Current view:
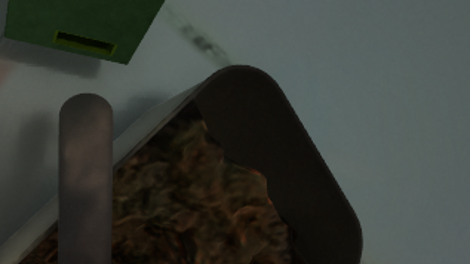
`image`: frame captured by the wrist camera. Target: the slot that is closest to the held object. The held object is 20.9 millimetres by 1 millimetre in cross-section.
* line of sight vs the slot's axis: 41°
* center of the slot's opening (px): [84, 43]
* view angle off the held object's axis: 50°

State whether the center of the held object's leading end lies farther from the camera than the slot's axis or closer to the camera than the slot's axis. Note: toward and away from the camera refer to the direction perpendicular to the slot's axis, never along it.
closer

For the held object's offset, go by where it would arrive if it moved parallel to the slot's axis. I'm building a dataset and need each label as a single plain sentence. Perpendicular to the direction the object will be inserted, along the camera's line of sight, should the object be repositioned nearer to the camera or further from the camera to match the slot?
It should be repositioned further from the camera.
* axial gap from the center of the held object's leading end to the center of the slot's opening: 30.4 mm
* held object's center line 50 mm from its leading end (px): [84, 210]

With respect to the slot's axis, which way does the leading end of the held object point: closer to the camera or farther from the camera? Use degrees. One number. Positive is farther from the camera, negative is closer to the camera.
-1
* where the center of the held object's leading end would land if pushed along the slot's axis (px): [86, 38]
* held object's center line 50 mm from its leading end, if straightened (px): [85, 209]

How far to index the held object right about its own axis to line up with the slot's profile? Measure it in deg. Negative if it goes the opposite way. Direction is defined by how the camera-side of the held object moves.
+19

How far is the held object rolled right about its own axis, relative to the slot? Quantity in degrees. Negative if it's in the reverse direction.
-19
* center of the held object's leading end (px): [86, 93]
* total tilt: 2°
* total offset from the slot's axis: 2.5 mm
